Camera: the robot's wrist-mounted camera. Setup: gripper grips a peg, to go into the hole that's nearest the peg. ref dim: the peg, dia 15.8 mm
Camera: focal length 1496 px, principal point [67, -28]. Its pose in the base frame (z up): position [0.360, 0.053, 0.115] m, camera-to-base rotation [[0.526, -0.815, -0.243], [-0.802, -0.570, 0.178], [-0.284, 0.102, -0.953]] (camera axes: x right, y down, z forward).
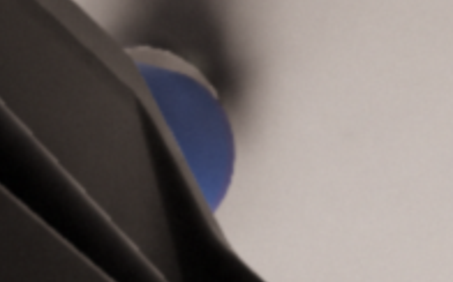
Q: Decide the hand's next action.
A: Swing the peg's rear end 12 deg right and 15 deg down in the image, pivoting on its leading end. Move the peg 2.8 mm left and 0.7 mm up in the image. Then slide it straight in.
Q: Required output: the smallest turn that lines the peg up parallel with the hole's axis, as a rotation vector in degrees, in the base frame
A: [18, -6, 0]
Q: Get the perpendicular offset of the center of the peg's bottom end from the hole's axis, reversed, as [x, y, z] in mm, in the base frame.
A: [-0.9, 2.7, 0.0]
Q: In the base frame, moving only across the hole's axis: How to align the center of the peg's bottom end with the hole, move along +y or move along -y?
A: +y
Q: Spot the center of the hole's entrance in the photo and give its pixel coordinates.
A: [141, 133]
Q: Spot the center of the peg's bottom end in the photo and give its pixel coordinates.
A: [157, 154]
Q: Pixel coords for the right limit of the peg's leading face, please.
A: [236, 159]
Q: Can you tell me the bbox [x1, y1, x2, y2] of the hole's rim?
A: [57, 47, 227, 219]
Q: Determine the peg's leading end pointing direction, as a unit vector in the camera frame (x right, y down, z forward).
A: [0.46, 0.16, 0.87]
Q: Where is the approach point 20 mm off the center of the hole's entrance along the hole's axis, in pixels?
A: [84, 182]
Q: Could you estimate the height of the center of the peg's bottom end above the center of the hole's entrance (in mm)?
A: 5.3 mm
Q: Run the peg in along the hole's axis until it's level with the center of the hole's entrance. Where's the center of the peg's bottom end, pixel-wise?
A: [169, 142]
